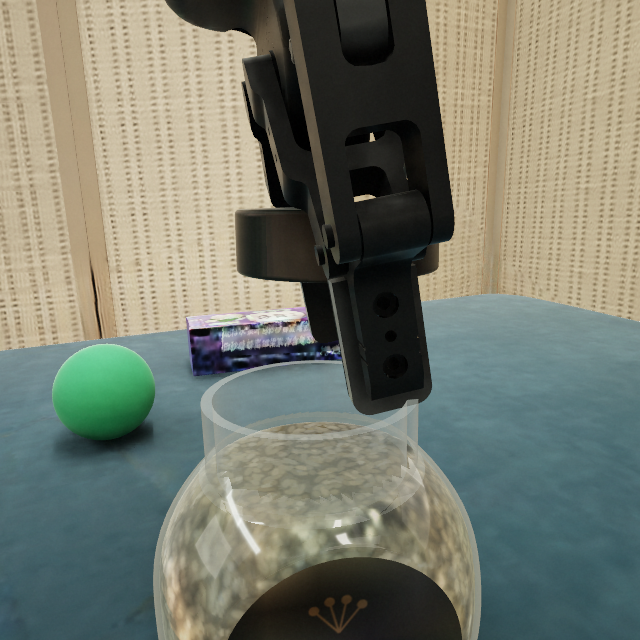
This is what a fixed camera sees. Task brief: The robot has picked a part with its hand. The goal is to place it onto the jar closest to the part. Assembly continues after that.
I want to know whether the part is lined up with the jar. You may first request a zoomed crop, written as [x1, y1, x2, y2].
[90, 140, 450, 500]
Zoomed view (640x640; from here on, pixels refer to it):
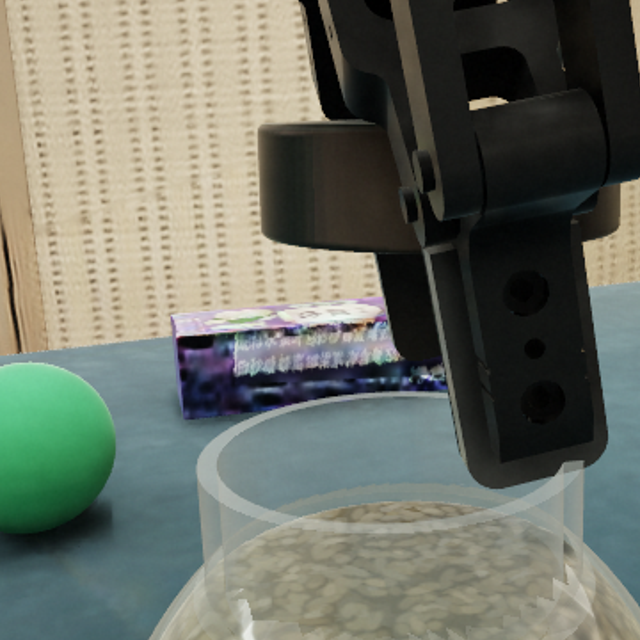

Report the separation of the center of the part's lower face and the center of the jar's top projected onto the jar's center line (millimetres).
30.7

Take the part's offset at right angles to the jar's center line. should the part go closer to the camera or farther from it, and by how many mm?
closer to the camera, 33.0 mm

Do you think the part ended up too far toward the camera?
No

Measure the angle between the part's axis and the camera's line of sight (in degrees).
83

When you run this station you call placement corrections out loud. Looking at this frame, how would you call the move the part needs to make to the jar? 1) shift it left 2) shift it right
1

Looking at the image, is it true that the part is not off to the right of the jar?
No

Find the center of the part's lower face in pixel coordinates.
(439, 228)

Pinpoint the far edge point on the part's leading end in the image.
(434, 209)

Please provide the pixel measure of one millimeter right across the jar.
6.3

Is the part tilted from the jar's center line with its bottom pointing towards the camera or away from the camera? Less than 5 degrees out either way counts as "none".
none

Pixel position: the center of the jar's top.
(391, 448)

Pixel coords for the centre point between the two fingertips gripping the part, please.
(481, 407)
